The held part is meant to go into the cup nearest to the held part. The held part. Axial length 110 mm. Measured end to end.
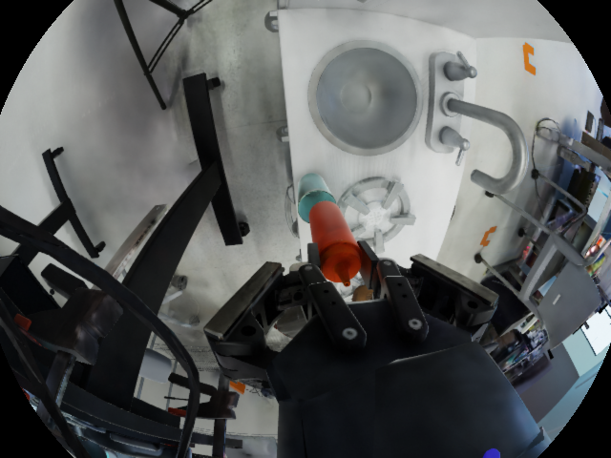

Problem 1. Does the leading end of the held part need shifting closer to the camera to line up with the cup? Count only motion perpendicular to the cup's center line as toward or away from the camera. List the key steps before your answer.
Leading end at (325, 215), cup at (317, 208)
Gap along the axis ≈ 34.0 mm
Pushed straight in, it lands at (320, 200)
Its miss has a component of 6.6 px closer to the camera
Scale that way ≈ 0.73 px/mm
Offset = 6.6 / 0.73 = 9.0 mm
So: no
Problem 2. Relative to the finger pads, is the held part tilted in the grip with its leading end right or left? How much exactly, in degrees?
1° left
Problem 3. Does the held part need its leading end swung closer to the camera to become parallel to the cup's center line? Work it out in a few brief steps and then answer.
Leading end at (325, 215)
50 mm back along its center line: (332, 239)
If it were straight, that would be at (333, 246)
The difference has a component of 6.9 px closer to the camera
At about 0.88 px/mm, that's 6.9 / 0.88 = 7.8 mm
Its rear end leans asin(7.8 / 50) = 9° that way, so its leading end points farther from the camera
So: yes
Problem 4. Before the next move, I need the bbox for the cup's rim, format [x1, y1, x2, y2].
[298, 191, 335, 223]
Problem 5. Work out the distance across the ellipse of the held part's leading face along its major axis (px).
32
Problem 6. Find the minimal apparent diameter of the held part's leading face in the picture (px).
29
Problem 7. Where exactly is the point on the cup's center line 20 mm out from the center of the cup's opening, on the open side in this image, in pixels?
(319, 217)
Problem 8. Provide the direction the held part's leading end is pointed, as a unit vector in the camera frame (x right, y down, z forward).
[-0.05, -0.45, 0.89]
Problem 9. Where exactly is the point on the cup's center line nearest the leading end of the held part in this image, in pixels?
(321, 224)
